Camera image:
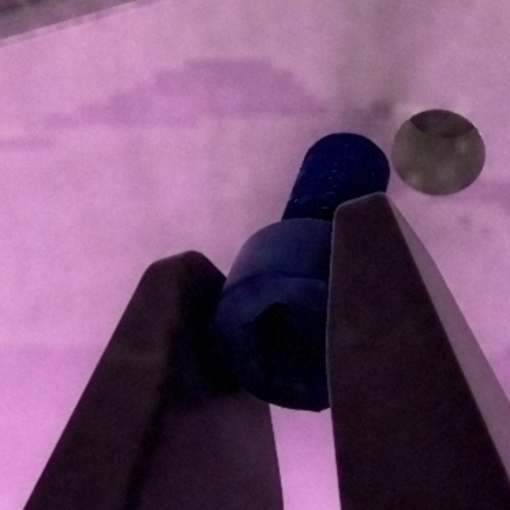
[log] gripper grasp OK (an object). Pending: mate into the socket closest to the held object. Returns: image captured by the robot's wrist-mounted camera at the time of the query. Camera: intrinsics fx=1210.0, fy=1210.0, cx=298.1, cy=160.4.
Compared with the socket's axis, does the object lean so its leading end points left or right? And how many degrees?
right, 1°
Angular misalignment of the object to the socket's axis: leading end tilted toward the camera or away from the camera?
toward
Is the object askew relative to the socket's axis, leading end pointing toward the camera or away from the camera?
toward
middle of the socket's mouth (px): (437, 153)
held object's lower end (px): (347, 169)
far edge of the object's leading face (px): (340, 206)
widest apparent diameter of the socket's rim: 92 px
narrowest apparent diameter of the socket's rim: 82 px
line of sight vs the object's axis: 29°
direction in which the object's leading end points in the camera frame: [0.19, -0.45, 0.87]
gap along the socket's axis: 0.53 cm
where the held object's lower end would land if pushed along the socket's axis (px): (353, 146)
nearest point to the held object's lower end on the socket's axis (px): (434, 177)
